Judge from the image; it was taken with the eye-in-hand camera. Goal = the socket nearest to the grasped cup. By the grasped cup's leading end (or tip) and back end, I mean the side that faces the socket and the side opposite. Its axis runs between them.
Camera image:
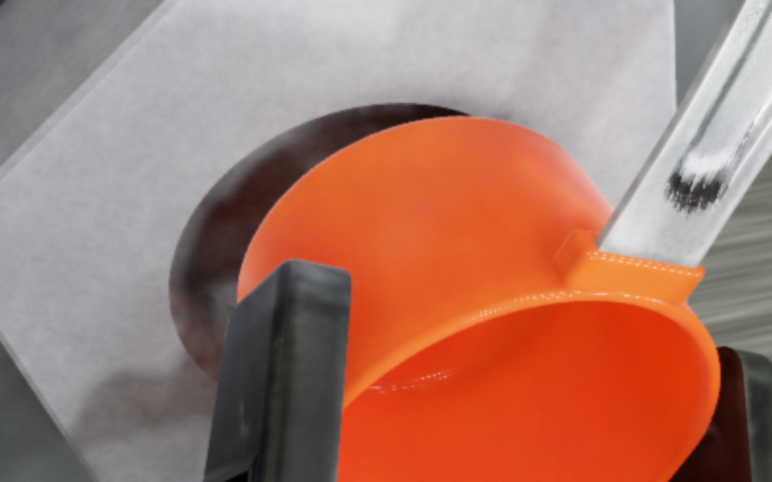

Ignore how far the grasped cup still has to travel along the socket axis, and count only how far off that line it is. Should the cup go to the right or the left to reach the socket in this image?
The left
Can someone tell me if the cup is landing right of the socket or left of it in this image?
It's landing right of it.
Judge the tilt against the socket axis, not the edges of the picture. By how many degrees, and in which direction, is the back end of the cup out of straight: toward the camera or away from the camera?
3°, away from the camera
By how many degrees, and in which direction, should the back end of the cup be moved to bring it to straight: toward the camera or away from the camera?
3°, toward the camera
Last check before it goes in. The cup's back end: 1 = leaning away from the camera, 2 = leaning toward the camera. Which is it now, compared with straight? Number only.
1
